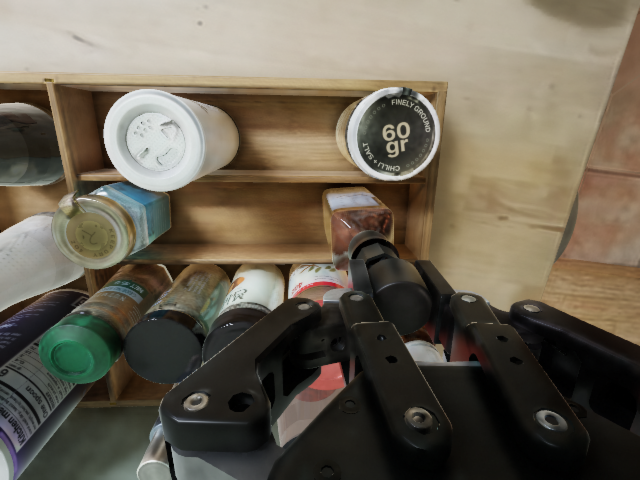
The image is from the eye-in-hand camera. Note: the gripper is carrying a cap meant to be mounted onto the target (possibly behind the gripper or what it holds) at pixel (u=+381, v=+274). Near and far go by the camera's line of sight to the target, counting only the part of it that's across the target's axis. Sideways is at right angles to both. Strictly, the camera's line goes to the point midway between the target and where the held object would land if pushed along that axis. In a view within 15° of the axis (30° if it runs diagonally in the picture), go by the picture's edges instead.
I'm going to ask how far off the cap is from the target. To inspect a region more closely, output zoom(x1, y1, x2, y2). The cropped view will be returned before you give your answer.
zoom(340, 220, 440, 320)
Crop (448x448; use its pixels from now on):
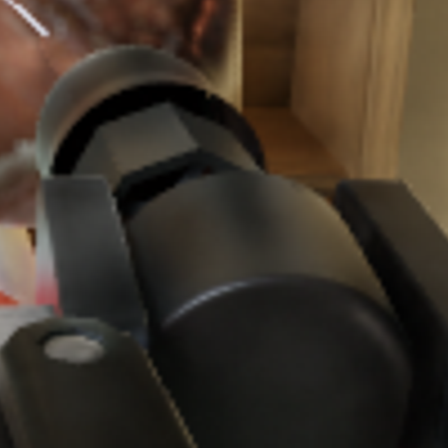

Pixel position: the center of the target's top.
[186, 244]

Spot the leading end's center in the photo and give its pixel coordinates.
[230, 284]

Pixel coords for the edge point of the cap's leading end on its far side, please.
[284, 375]

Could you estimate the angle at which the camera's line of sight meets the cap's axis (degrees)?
34.1°

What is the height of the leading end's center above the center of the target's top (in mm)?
8.7 mm

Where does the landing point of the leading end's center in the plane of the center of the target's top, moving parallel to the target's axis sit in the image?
[209, 250]

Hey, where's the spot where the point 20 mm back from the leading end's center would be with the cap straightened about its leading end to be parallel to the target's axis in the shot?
[286, 377]

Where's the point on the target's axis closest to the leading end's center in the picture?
[205, 278]

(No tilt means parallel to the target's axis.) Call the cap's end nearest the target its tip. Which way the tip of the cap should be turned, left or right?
It should be turned to the left.

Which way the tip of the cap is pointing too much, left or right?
It points too much to the right.

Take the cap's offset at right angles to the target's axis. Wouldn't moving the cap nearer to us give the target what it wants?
Yes

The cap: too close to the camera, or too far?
Too far

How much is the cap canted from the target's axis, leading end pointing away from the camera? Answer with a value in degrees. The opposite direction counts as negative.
-5.2

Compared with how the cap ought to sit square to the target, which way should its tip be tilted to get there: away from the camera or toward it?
Away from the camera

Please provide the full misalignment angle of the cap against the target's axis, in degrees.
8.6°

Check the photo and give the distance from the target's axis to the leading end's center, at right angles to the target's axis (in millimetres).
2.6 mm
